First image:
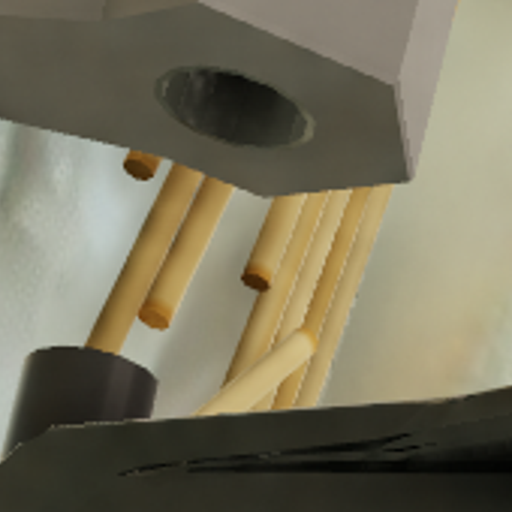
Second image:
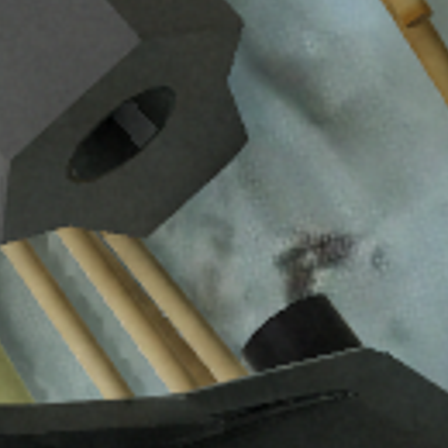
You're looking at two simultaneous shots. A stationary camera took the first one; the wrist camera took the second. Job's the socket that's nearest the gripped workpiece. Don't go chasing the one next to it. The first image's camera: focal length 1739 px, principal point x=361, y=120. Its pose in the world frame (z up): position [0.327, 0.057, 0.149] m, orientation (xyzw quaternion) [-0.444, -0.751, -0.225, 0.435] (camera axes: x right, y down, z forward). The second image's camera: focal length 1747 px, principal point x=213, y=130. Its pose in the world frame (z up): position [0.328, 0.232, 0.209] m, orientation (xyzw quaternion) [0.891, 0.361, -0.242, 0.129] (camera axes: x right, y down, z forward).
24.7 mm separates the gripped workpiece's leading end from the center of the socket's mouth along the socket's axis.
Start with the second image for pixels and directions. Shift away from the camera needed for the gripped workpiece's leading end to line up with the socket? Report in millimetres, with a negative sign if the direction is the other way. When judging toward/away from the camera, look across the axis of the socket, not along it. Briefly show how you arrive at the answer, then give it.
The second image: leading end at x=285, y=328, socket at x=122, y=135
The first image: leading end at x=91, y=375, socket at x=234, y=109
Let g be the gap along the axis, d the offset away from the second image's camera, and s the offset to the right in the second image
s ≈ -0.1 mm
In the second image it looks 24.7 mm out along the axis: 0.93 g + 0.37 d = 24.7
In the first image it looks -4.5 mm across the axis (right is positive): -0.98 d + 0.21 s = -4.5
Solving: g = 24.7 mm, d = 4.6 mm
=> -4.6
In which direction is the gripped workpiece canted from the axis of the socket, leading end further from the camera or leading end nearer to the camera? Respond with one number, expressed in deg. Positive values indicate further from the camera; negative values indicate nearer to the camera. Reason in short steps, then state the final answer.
If it were straight, the gripped workpiece would be seen about 77° from end-on
It's seen about 71° from end-on
Its tail end leans 77 - 71 = 6° nearer to the camera, so its leading end points further from the camera
=> 6
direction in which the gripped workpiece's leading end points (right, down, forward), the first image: [0.12, -0.84, 0.52]
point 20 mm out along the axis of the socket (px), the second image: x=248, y=283
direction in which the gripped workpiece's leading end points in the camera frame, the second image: [-0.54, -0.72, 0.44]
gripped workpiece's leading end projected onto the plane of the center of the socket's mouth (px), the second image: x=131, y=149
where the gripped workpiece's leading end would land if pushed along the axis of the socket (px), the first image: x=180, y=98
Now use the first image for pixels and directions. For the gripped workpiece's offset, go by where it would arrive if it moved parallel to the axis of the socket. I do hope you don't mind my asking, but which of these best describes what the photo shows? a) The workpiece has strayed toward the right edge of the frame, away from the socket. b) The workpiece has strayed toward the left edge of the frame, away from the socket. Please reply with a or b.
b
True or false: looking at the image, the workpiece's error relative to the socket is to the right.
False
